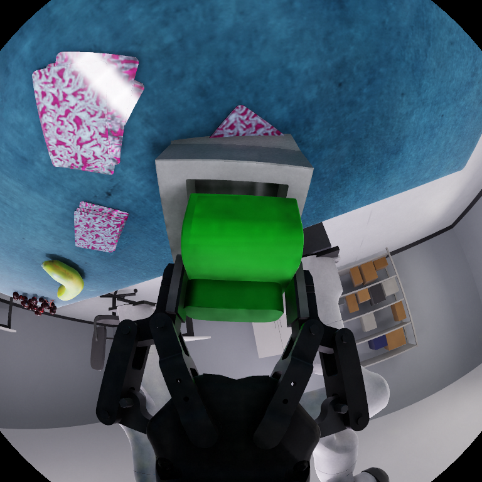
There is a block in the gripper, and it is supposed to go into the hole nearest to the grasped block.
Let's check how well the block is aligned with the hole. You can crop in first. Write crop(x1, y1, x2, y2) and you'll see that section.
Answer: crop(140, 90, 360, 310)
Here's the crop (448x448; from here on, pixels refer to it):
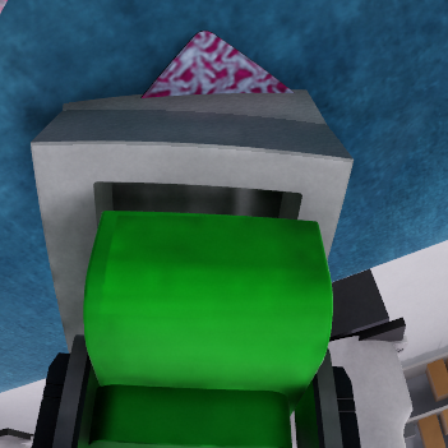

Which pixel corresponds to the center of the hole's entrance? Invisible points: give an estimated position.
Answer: [193, 272]

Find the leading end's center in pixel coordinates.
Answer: [205, 284]

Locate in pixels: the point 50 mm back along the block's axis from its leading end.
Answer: [202, 430]

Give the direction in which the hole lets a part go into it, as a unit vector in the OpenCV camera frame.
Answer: [0.00, -0.67, 0.74]

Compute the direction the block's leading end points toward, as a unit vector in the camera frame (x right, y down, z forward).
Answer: [0.02, -0.81, 0.59]

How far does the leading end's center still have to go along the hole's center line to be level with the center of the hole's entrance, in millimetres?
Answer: 7.4 mm

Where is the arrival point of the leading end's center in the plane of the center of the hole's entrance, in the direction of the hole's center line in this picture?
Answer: [205, 271]

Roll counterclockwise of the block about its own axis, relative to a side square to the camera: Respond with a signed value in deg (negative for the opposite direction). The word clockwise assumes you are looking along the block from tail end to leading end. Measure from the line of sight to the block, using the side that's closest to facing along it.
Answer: -2

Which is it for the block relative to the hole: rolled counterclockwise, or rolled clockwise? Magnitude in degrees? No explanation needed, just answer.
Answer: Counterclockwise, 1°

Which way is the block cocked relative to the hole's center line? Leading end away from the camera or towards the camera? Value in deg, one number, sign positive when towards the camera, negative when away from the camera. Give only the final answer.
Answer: 12

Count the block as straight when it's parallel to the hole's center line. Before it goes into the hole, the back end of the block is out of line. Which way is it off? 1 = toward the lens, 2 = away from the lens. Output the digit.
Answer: 2

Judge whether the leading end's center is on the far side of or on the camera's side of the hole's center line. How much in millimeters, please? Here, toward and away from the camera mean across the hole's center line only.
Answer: Camera's side, 0.5 mm

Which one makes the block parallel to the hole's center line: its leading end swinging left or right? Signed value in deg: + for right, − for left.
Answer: -1

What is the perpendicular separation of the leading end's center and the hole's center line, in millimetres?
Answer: 4.3 mm
